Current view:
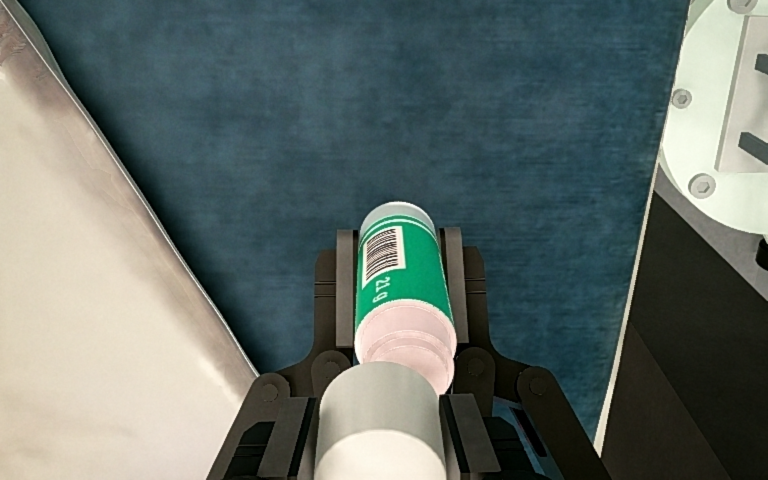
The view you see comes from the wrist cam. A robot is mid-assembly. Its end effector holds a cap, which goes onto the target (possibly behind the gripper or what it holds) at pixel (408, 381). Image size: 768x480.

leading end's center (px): (380, 412)
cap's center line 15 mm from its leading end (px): (380, 456)
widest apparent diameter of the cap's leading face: 121 px
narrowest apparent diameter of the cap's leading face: 102 px
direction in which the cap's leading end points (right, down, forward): [-0.01, -0.37, 0.93]
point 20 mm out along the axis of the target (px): (413, 435)
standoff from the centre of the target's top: 12.8 mm
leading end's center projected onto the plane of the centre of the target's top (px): (379, 379)
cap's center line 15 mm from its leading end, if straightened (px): (381, 458)
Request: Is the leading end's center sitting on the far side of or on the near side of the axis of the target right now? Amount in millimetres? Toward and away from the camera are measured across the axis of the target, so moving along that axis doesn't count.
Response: 0.9 mm to the near side
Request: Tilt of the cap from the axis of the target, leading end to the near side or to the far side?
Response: far side
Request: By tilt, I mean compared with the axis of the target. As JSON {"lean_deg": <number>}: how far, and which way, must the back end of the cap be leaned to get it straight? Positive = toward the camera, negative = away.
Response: {"lean_deg": -2}
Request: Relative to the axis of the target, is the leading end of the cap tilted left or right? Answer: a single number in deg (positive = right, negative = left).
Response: 1
